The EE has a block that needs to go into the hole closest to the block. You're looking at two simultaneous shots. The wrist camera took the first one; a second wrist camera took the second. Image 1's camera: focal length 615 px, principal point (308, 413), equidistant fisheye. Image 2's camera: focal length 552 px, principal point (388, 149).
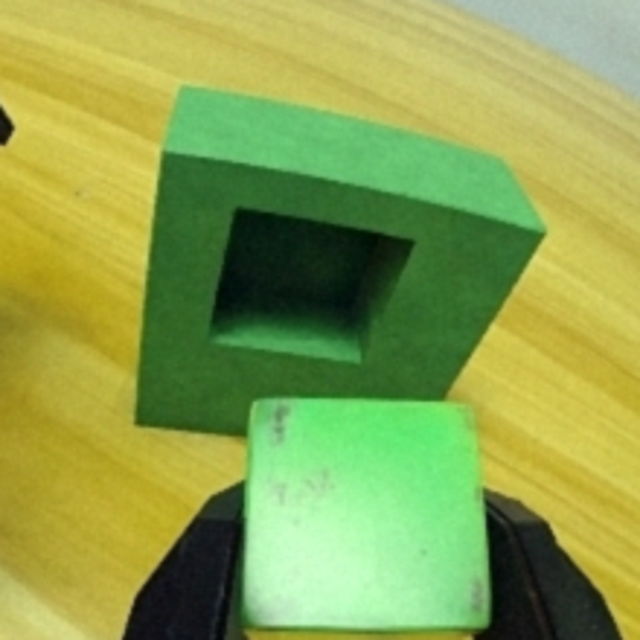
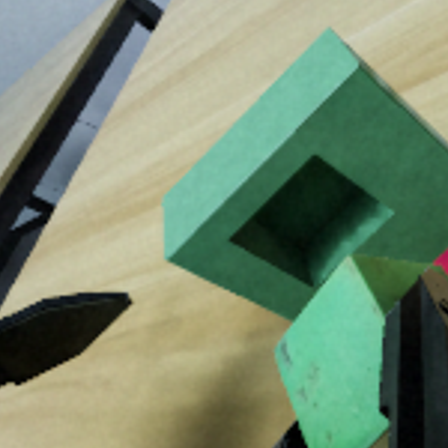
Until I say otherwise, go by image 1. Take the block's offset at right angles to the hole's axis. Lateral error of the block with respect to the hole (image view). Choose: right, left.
Right
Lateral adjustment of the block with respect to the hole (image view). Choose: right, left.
Left
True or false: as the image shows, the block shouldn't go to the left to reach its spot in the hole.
False
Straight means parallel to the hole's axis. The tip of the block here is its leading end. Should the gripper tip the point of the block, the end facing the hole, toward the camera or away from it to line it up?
Away from it
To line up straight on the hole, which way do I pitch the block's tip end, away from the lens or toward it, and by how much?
Away from the lens, 12.4°
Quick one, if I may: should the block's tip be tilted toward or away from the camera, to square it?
Away
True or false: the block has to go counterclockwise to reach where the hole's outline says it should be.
False.
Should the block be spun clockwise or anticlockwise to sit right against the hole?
clockwise
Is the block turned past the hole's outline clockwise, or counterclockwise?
counterclockwise
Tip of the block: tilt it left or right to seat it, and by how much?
Left by 5.9°
